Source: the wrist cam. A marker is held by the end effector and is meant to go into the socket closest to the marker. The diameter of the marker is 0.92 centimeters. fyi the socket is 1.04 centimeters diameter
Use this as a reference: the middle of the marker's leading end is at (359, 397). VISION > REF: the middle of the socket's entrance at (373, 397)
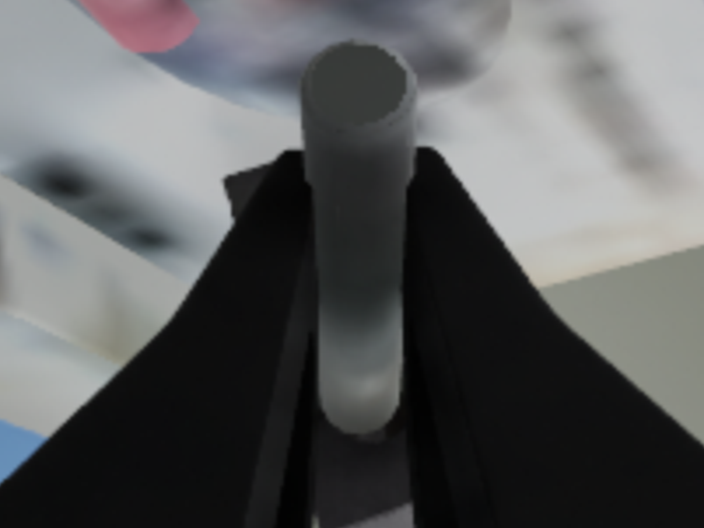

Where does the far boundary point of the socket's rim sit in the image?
(363, 355)
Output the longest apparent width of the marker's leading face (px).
79 px
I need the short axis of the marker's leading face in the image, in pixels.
77 px
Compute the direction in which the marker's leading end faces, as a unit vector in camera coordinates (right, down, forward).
[-0.01, 0.64, 0.77]
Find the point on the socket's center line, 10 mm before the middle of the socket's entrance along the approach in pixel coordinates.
(365, 363)
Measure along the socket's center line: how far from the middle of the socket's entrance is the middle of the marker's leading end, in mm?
0.6 mm
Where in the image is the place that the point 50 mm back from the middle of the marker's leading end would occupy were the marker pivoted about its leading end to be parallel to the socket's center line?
(306, 180)
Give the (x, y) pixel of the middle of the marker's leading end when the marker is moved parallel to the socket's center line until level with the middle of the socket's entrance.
(359, 399)
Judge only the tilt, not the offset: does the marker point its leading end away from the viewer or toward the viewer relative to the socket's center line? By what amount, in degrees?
Away, 2 degrees
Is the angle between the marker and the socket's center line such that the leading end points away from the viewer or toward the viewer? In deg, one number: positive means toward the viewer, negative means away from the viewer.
-2
